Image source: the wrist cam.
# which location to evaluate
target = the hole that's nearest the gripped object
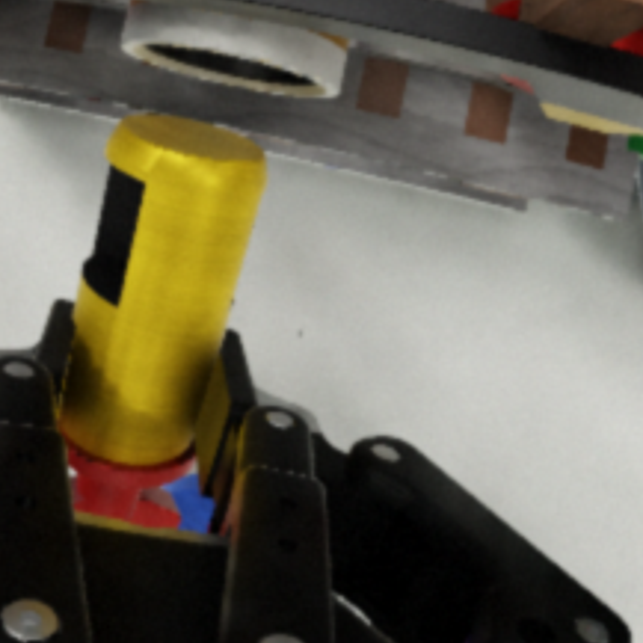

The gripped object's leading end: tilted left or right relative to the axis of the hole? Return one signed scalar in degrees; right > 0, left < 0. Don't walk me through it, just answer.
1
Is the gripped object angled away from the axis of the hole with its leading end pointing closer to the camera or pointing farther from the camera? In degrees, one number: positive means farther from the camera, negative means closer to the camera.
-15
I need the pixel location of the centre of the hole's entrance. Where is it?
[229, 69]
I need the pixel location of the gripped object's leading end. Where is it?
[193, 136]
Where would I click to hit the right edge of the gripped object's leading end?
[268, 154]
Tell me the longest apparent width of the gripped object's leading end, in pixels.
155 px
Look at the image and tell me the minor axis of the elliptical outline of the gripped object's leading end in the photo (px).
36 px
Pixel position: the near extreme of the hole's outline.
[233, 56]
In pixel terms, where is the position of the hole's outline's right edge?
[321, 90]
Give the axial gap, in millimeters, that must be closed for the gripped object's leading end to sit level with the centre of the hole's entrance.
13.3 mm
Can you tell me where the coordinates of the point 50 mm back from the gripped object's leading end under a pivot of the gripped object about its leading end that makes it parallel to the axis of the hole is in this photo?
[137, 383]
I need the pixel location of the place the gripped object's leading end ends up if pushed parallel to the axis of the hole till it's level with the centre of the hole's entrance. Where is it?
[207, 68]
